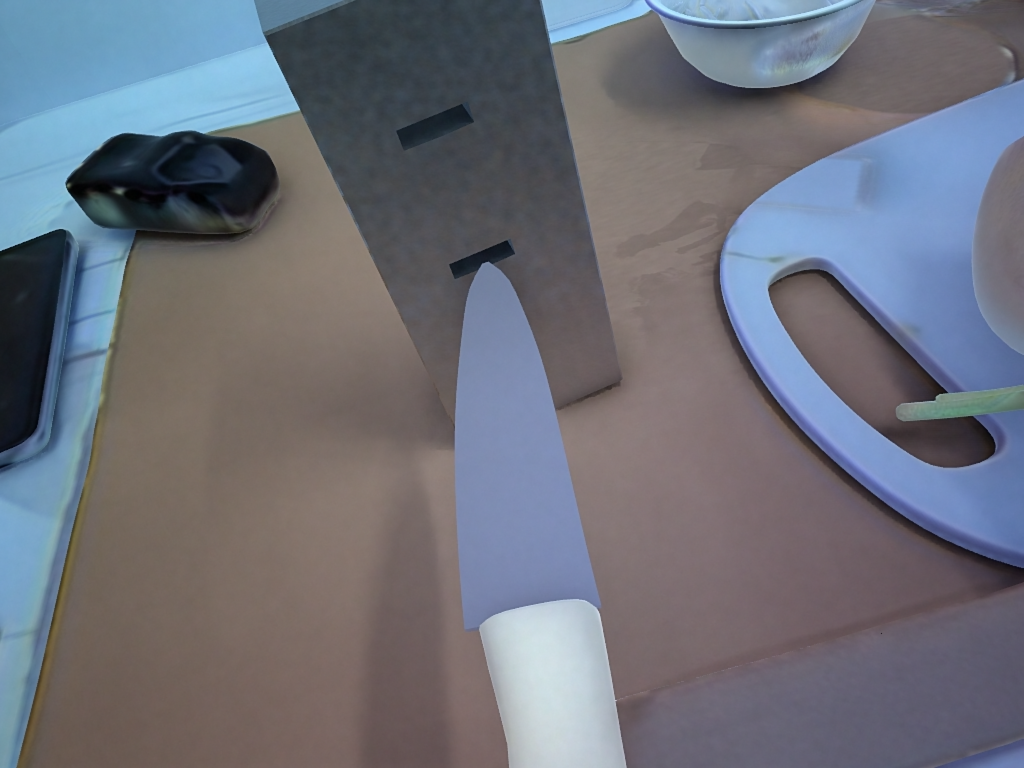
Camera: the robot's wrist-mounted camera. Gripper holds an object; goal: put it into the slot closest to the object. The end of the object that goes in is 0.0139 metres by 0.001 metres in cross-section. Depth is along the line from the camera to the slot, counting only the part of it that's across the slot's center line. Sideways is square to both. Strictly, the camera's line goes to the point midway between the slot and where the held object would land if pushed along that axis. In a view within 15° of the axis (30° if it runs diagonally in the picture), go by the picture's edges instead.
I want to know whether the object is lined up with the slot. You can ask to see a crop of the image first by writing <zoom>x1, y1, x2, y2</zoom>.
<zoom>330, 120, 620, 410</zoom>
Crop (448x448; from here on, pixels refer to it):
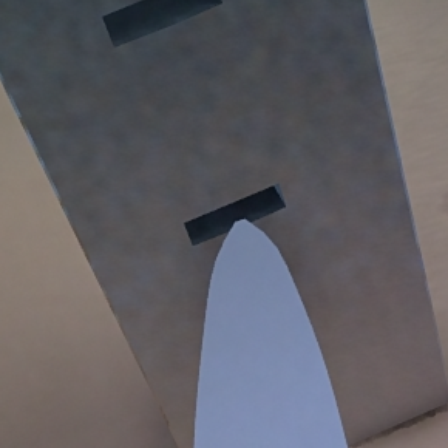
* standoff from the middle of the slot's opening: 15.6 mm
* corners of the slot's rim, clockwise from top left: (183, 223), (278, 183), (286, 207), (193, 247)
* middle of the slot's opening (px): (235, 215)

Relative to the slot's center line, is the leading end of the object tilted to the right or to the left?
right
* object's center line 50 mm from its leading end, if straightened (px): (346, 418)
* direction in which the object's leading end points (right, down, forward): [-0.10, -0.68, 0.72]
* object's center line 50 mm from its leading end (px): (270, 431)
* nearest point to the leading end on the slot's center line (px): (261, 263)

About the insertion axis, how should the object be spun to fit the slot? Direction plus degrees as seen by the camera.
CCW 9°

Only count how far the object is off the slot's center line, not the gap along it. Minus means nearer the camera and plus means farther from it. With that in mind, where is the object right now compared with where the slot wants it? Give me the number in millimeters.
-10.0 mm
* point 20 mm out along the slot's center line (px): (269, 278)
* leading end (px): (241, 221)
